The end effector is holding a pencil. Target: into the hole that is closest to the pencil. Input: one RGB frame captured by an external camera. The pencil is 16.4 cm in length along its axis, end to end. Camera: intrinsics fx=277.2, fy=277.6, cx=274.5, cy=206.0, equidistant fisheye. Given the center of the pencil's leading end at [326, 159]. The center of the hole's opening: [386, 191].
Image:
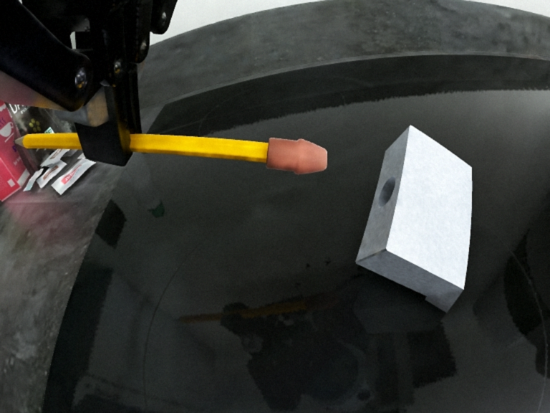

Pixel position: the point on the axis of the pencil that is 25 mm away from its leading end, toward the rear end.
[260, 152]

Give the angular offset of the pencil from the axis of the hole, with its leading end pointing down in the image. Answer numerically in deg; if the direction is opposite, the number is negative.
-19.2

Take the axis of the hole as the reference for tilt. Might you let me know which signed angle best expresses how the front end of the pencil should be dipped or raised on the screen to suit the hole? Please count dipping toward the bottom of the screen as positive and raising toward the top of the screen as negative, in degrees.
+19.2°

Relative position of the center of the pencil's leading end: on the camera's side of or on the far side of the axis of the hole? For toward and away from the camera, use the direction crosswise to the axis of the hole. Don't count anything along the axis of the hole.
camera's side

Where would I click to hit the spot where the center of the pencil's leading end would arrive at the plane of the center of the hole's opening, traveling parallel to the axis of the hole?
[390, 194]

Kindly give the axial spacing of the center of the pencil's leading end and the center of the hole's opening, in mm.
29.4

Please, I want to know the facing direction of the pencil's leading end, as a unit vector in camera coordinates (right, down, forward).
[0.99, 0.11, 0.02]

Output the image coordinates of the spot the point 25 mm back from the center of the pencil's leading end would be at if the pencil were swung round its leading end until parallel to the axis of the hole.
[267, 131]
